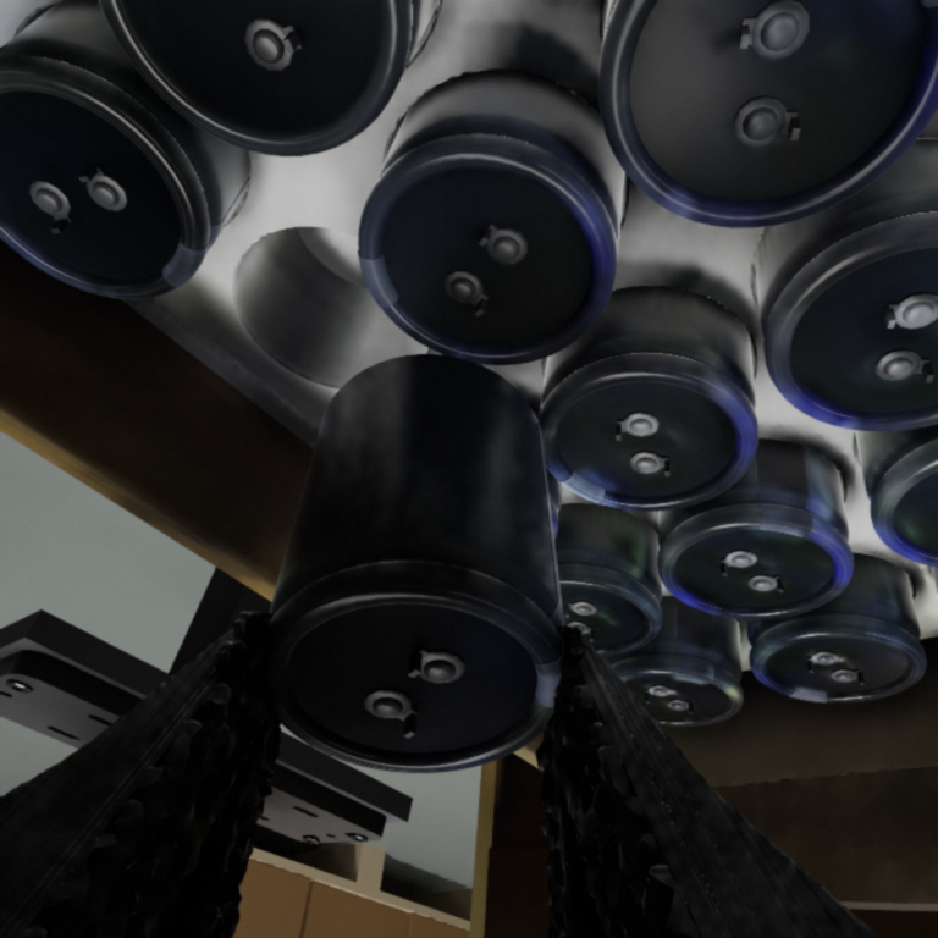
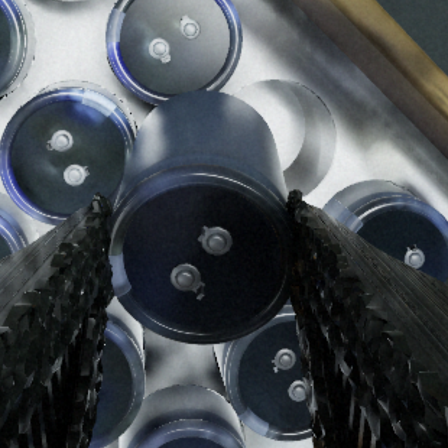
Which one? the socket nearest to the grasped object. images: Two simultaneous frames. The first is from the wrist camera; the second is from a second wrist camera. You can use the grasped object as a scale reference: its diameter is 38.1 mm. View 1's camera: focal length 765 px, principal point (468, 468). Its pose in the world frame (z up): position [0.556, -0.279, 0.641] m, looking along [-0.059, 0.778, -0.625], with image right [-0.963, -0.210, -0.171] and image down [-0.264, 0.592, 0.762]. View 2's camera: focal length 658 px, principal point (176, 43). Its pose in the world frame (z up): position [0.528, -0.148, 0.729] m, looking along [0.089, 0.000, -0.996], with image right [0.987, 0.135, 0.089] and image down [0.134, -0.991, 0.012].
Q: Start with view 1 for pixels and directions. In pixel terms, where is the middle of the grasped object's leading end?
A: (431, 447)

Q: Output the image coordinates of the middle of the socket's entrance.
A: (332, 316)

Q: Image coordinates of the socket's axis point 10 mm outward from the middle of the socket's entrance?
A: (317, 350)

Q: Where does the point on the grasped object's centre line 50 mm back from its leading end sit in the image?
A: (413, 693)

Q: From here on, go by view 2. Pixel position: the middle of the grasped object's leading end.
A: (204, 157)

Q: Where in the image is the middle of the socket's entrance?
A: (274, 142)

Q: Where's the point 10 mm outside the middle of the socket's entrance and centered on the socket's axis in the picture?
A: (282, 148)

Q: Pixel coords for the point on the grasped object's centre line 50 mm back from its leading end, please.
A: (200, 262)

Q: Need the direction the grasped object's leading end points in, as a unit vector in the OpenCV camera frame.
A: [0.06, -0.24, 0.97]

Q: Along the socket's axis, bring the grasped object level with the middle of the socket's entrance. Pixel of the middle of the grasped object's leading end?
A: (192, 140)

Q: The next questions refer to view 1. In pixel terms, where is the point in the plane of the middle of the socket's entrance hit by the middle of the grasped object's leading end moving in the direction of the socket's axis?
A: (459, 343)

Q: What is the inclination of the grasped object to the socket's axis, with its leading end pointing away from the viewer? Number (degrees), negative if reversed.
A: 15

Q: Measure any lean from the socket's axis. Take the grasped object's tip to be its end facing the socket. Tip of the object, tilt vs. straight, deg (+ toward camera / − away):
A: -15°

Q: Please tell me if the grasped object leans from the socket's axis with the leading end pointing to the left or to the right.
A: Left

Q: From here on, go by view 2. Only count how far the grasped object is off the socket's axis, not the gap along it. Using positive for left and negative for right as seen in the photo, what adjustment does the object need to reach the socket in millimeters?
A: -25 mm
